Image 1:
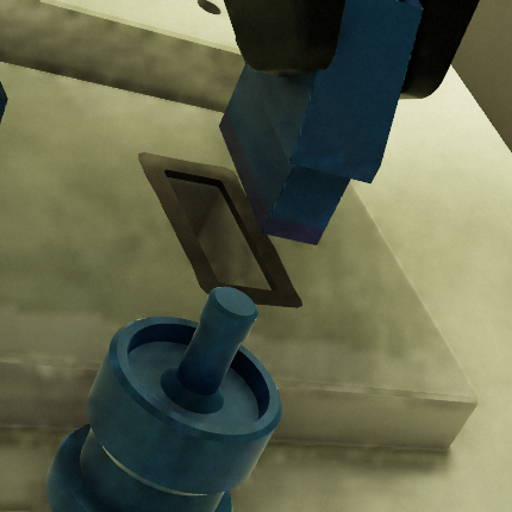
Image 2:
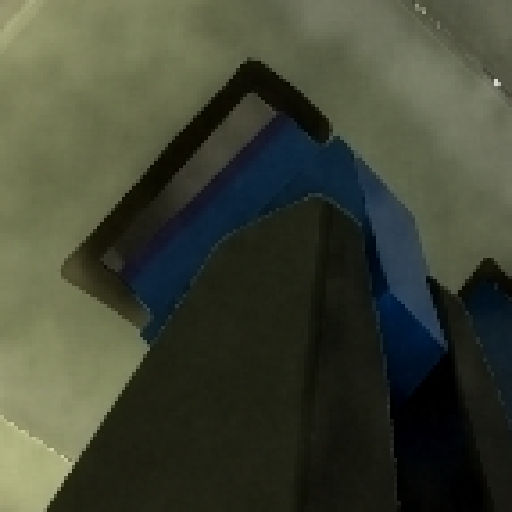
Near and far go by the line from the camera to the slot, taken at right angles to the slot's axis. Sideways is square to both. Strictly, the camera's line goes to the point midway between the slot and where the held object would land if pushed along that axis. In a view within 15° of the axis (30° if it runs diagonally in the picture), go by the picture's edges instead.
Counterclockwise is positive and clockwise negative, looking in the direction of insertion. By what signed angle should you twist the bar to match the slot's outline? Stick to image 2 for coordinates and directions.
+5°
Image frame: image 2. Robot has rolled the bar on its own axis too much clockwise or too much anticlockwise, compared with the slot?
clockwise
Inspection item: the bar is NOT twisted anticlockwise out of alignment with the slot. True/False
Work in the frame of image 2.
True
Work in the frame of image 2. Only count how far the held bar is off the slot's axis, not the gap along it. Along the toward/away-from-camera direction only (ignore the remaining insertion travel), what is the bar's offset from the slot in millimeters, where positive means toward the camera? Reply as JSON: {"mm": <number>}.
{"mm": 2.6}
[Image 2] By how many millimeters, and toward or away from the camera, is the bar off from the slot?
2.6 mm toward the camera.
